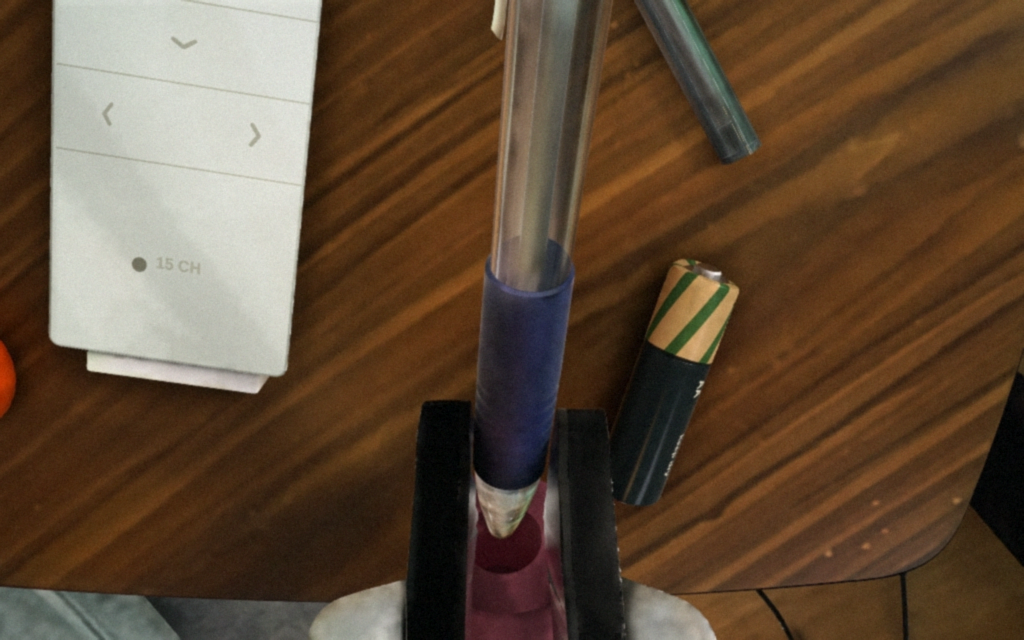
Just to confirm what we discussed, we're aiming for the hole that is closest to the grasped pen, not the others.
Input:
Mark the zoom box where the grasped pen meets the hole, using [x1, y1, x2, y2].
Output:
[330, 350, 600, 620]
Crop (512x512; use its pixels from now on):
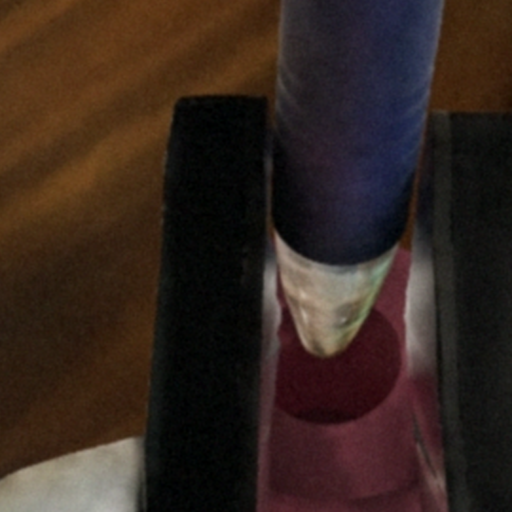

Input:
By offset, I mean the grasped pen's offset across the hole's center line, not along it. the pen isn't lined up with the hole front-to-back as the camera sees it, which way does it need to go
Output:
forward, toward the camera

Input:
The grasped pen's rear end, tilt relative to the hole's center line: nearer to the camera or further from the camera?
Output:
Nearer

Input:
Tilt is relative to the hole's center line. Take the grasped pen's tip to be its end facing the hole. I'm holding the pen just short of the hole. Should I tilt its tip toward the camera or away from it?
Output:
Toward the camera.

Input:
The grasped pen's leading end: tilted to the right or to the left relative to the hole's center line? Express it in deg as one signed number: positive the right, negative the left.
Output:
-1.7

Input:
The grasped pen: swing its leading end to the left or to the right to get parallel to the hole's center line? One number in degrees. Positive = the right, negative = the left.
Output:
+1.7

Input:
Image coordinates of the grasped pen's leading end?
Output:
[325, 339]

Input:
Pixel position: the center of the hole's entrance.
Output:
[328, 357]

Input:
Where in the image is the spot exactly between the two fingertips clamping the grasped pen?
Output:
[342, 175]

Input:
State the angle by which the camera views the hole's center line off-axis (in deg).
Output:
36.0 degrees

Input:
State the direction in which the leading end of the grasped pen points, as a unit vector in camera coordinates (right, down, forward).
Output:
[-0.07, 0.70, 0.72]

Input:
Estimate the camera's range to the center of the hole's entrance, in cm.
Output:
15.5 cm

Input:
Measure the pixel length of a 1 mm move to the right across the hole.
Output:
12.0

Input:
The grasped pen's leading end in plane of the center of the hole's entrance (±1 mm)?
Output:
Yes

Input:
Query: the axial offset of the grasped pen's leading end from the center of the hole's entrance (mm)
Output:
0.2 mm

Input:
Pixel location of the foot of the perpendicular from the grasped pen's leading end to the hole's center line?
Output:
[328, 355]

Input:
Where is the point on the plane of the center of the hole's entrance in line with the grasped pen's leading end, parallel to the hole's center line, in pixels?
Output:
[325, 340]

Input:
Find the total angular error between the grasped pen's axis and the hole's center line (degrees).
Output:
4.9 degrees
